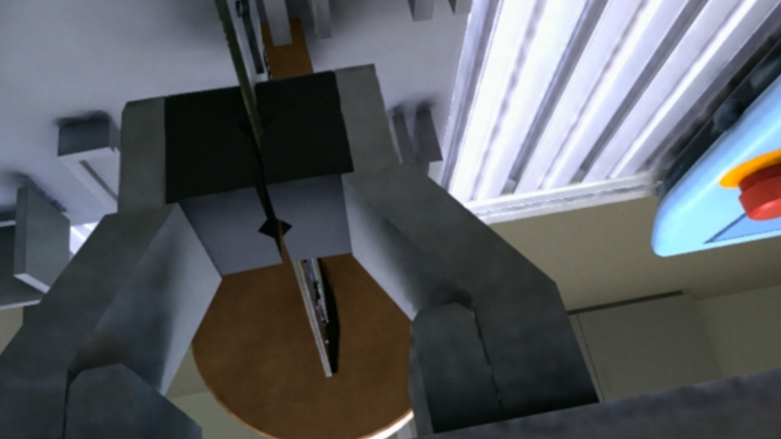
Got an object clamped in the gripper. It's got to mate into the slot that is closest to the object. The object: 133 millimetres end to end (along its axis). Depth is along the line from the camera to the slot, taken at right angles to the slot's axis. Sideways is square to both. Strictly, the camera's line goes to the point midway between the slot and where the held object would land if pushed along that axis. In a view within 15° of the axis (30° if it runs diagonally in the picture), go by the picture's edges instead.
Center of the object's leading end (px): [320, 316]
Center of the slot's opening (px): [322, 304]
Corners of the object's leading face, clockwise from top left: [311, 263], [316, 262], [331, 375], [326, 376]
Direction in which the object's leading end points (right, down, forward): [0.07, 0.60, 0.80]
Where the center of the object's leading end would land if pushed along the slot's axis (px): [323, 322]
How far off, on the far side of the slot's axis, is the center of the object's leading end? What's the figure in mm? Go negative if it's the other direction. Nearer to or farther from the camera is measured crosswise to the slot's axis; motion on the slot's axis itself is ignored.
-4
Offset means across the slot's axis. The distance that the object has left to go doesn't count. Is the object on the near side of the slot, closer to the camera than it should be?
Yes
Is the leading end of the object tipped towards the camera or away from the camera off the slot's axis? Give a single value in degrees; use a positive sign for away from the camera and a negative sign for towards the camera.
-14.5
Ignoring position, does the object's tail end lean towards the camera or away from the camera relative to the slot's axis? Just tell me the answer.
Away
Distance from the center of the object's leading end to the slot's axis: 4 mm
